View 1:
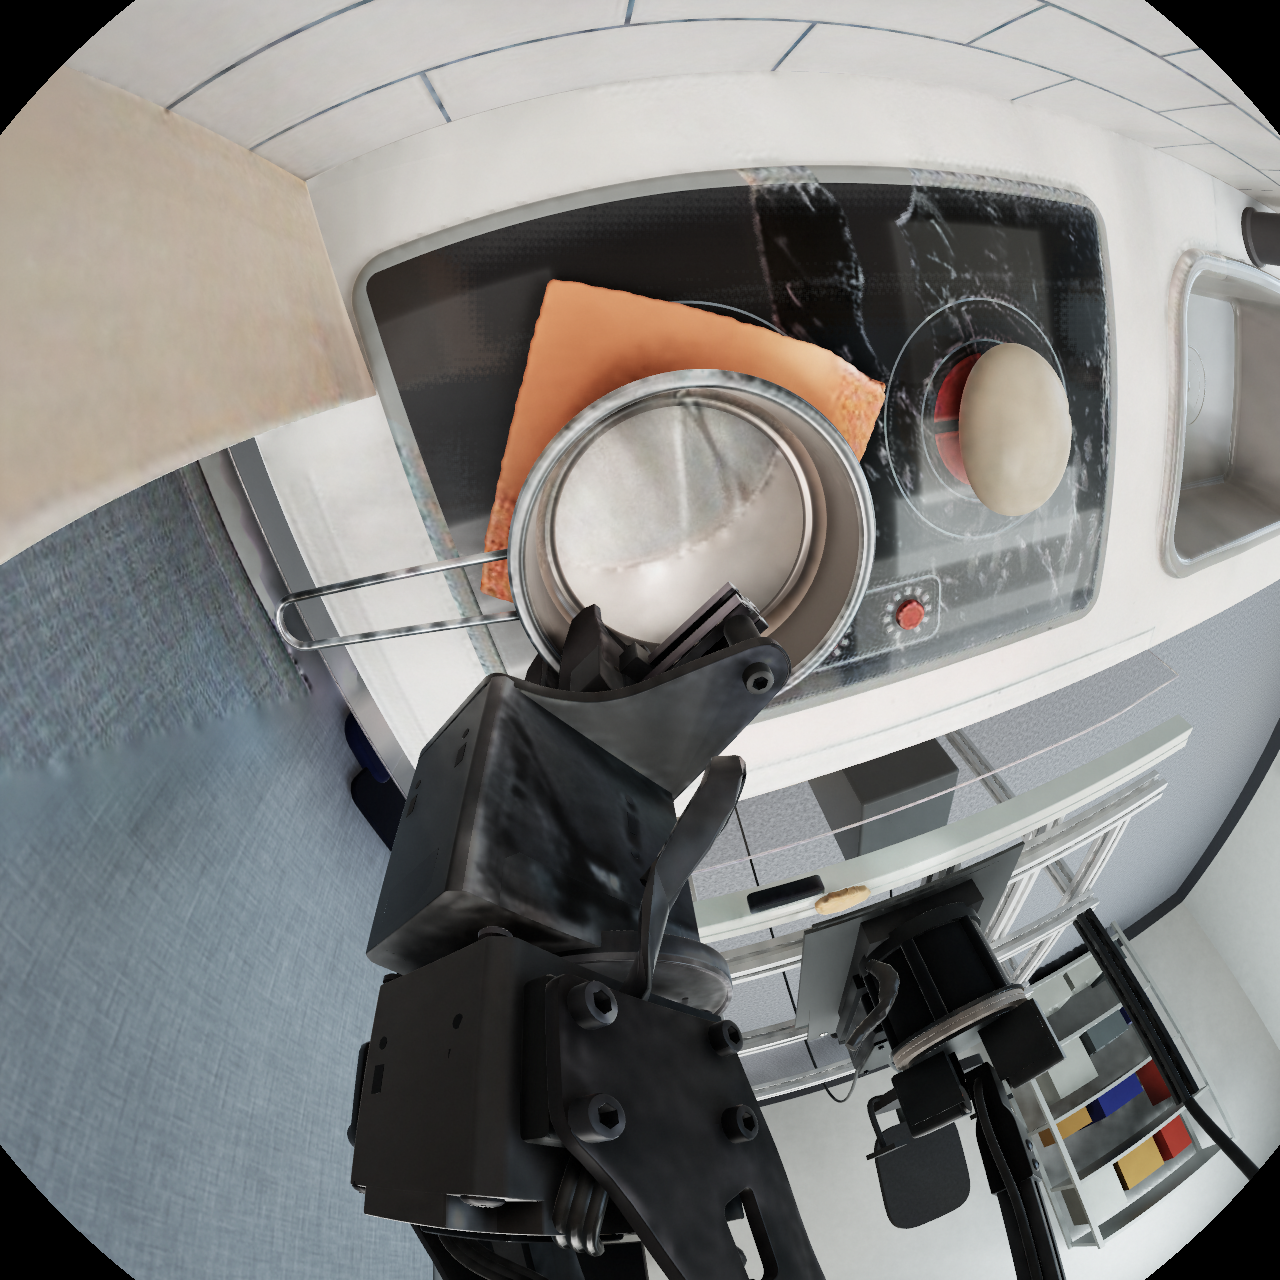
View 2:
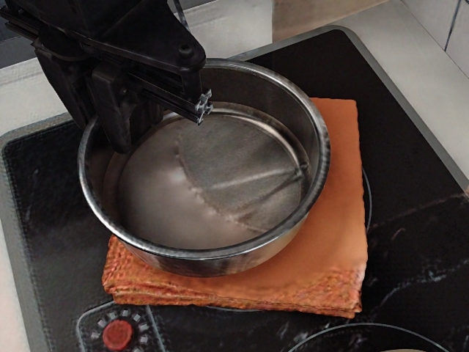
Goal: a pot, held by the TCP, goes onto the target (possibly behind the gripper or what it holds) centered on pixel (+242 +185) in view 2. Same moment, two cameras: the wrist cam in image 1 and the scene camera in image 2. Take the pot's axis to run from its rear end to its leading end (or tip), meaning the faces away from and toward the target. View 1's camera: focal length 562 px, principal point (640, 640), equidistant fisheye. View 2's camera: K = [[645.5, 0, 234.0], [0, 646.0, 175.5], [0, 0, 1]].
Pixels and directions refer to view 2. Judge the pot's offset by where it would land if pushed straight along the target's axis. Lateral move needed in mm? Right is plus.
15 mm
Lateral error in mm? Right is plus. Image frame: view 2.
-15 mm
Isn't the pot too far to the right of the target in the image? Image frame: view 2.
No
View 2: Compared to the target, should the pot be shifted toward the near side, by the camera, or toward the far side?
Toward the far side, 1 mm.
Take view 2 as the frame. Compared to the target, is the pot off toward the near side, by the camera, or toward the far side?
Toward the near side, 1 mm.
